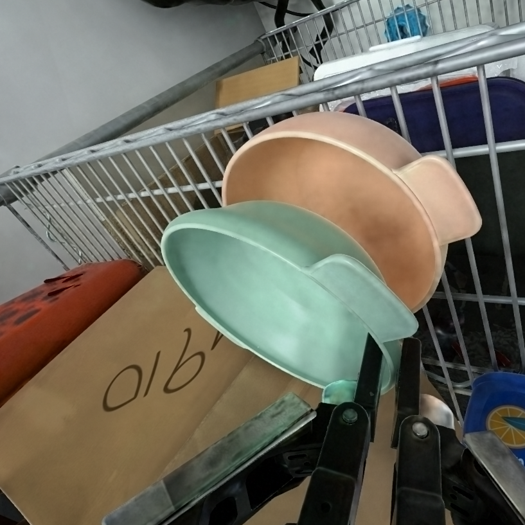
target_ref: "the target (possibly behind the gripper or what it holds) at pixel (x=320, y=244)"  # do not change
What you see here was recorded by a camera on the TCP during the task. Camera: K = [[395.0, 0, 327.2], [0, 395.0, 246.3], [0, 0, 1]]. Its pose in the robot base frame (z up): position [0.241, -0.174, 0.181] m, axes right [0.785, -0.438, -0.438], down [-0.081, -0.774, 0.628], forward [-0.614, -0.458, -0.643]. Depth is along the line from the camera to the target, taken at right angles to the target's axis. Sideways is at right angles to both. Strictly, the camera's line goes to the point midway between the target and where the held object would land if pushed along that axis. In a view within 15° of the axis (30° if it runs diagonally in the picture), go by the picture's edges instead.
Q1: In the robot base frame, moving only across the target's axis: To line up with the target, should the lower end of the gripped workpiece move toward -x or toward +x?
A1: +x
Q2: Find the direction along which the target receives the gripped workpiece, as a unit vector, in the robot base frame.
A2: [0.00, 0.00, -1.00]
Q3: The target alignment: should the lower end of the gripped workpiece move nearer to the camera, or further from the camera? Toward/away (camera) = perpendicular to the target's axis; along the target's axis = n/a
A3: nearer
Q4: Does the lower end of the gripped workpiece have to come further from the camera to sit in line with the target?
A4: no
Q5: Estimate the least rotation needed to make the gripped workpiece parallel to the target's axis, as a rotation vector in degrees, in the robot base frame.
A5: [-5, 6, 0]
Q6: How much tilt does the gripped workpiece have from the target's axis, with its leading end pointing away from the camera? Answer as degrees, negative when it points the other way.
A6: -8
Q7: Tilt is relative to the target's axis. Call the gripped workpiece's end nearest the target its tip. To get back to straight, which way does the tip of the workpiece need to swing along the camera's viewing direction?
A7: Away from the camera
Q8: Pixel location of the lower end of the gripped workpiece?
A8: (311, 261)
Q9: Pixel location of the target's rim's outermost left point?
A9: (227, 177)
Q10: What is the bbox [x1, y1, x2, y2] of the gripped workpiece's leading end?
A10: [245, 200, 384, 311]
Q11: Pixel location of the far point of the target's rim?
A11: (286, 293)
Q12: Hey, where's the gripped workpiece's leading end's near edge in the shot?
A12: (339, 223)
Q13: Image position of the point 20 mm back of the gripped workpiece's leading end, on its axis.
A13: (290, 292)
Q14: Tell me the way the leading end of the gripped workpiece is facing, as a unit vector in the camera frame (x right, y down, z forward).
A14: [0.47, -0.70, 0.53]
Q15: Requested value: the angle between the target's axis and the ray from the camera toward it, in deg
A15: 50°
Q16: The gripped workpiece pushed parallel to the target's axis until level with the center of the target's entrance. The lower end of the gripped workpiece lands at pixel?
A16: (319, 251)
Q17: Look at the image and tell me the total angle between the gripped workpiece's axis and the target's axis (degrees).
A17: 8°
